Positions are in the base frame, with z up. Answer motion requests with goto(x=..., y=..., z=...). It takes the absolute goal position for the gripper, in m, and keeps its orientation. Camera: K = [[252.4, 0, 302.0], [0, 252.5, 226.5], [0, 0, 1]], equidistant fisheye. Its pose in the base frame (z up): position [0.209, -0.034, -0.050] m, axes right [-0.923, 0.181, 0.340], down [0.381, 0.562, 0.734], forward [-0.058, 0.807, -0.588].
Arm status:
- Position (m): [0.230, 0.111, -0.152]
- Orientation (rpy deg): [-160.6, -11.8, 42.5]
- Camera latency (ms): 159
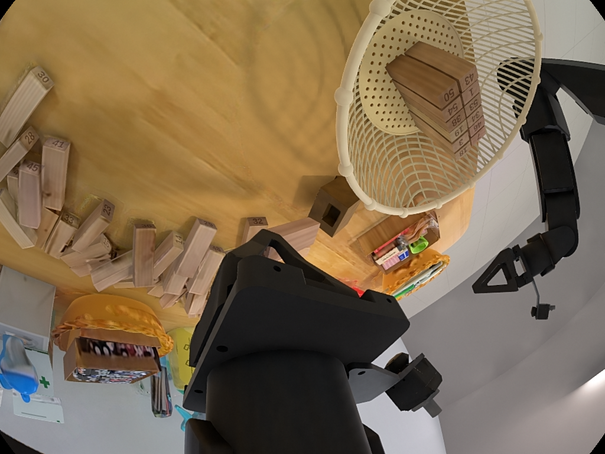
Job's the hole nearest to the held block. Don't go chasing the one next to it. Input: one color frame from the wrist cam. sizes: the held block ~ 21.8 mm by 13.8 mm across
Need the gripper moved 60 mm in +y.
goto(x=0.230, y=0.171, z=-0.152)
